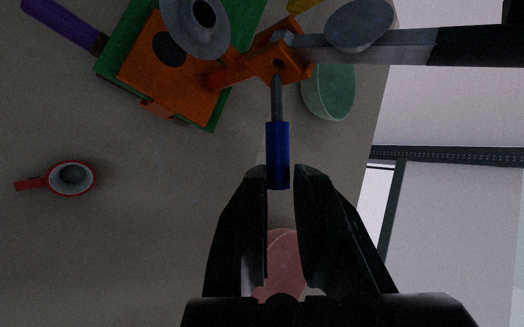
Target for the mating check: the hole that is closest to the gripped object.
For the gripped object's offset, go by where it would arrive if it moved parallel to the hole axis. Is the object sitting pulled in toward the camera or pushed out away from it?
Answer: Pushed out away from the camera, 4 mm.
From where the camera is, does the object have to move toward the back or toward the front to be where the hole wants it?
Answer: front
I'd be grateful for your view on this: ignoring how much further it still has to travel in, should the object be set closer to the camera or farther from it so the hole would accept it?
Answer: closer
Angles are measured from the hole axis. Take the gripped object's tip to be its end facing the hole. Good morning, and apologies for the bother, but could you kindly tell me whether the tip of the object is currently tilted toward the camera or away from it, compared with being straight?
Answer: Toward
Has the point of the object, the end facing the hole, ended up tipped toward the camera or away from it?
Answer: Toward the camera
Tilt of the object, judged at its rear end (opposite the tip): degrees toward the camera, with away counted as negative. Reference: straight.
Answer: -10.4°
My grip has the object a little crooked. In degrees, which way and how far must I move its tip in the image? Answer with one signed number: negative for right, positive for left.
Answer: -22.1°
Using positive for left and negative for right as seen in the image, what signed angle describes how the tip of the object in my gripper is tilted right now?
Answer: 22.1°
